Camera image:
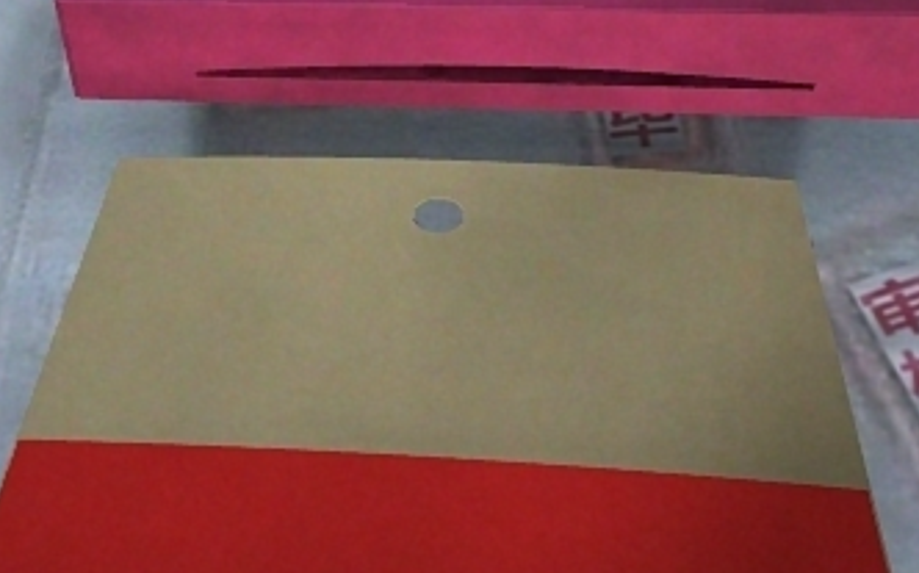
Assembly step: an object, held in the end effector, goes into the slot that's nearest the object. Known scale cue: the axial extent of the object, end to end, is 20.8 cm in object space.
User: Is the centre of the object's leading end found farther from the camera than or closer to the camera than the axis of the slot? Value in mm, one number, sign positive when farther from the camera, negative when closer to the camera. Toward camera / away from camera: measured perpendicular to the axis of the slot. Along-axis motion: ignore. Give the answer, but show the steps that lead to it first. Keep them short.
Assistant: Leading end at [447, 163], slot at [497, 74]
Gap along the axis ≈ 17.6 mm
Pushed straight in, it lands at [452, 63]
Its miss has a component of 10.3 px closer to the camera
Scale that way ≈ 7.03 px/mm
Offset = 10.3 / 7.03 = 1.5 mm
Answer: -1.5
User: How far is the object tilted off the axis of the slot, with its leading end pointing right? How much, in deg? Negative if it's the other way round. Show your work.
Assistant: Leading end at [447, 163]
30 mm back along its center line: [431, 399]
If it were straight, that would be at [436, 395]
The difference has a component of 5.4 px left
At about 11.8 px/mm, that's 5.4 / 11.8 = 0.5 mm
Its back end leans asin(0.5 / 30) = 1° that way, so its leading end points right
Answer: 1
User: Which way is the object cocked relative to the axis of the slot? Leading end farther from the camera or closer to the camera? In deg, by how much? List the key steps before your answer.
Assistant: Leading end at [447, 163]
30 mm back along its center line: [431, 399]
If it were straight, that would be at [436, 395]
The difference has a component of 4.5 px farther from the camera
At about 7.62 px/mm, that's 4.5 / 7.62 = 0.6 mm
Its back end leans asin(0.6 / 30) = 1° that way, so its leading end points closer to the camera
Answer: closer, 1°
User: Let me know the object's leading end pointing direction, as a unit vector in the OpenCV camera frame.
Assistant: [0.11, -0.62, 0.77]
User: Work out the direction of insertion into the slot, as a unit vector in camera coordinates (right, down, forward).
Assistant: [0.10, -0.61, 0.79]
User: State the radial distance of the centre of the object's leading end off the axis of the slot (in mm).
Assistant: 5.4 mm
